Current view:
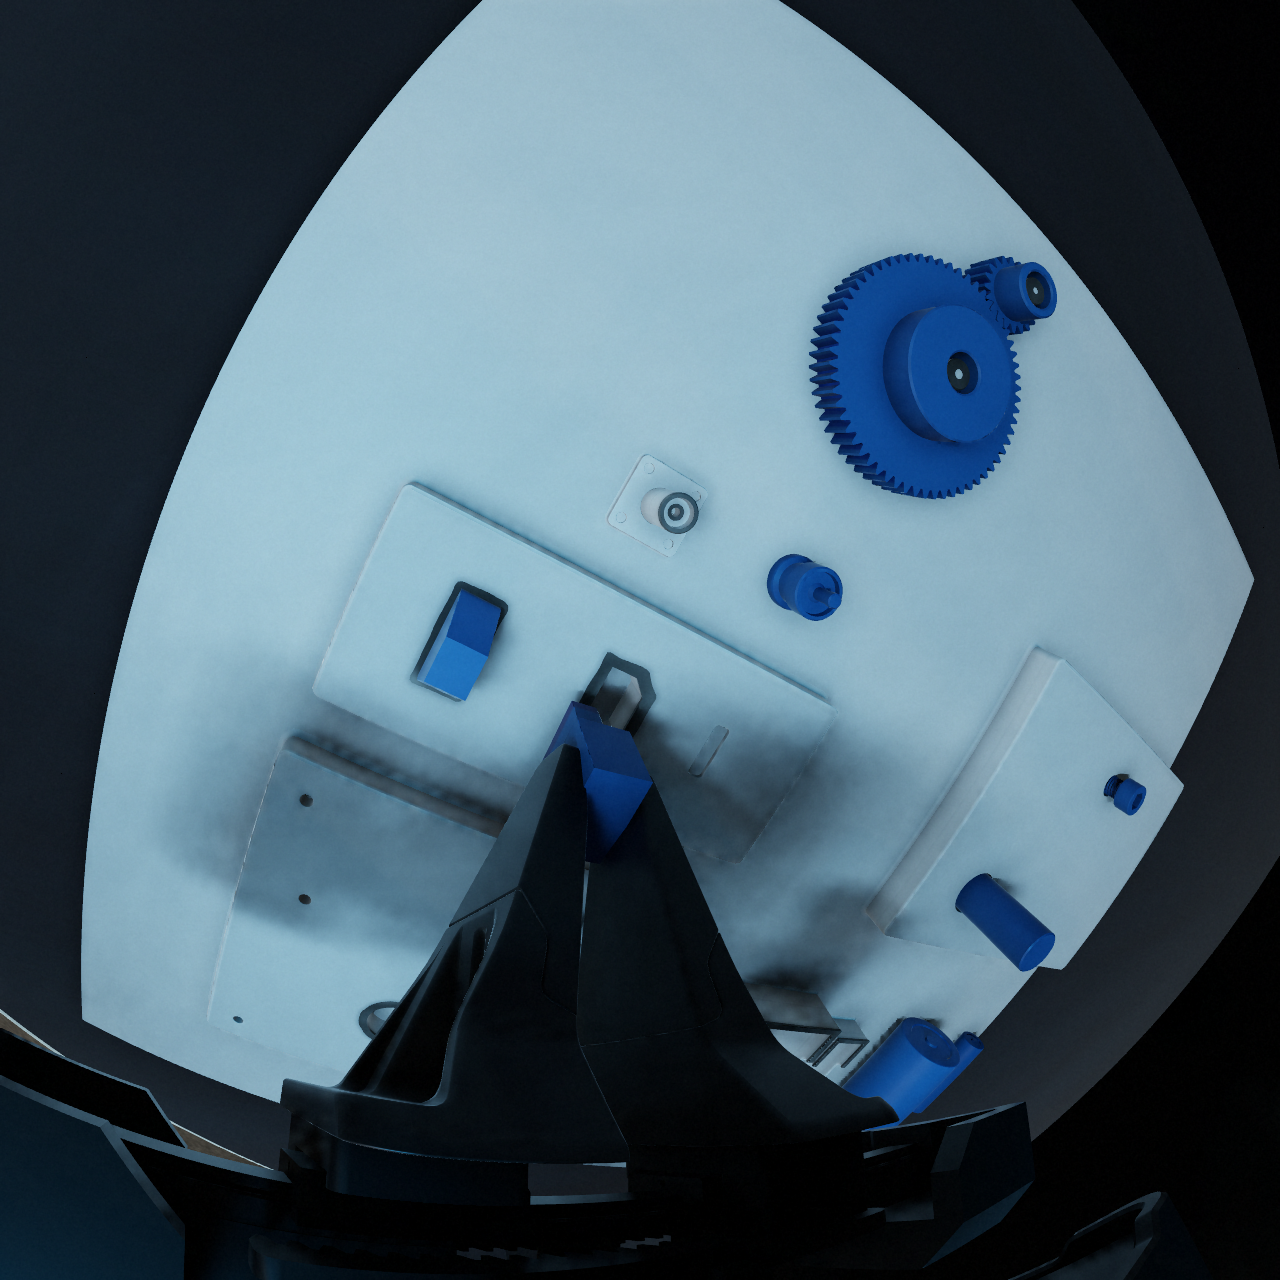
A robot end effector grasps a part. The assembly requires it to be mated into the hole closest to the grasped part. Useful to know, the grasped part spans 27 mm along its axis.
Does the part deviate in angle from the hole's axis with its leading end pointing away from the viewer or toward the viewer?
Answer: toward
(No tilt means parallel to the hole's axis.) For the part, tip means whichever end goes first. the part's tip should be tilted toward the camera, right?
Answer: no
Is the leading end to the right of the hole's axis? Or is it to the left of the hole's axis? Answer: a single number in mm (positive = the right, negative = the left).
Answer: -10
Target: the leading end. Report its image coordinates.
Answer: (572, 737)
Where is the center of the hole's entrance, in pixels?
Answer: (611, 711)
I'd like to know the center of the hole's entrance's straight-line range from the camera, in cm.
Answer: 14.4 cm
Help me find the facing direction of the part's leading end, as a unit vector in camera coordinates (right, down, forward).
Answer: [-0.26, -0.43, 0.86]
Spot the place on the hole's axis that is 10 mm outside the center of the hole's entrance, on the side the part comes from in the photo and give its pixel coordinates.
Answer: (621, 729)
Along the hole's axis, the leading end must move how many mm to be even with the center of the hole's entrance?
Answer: 7 mm
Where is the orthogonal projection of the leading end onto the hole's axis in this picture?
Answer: (617, 723)
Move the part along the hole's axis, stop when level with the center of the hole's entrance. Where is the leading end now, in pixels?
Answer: (568, 724)
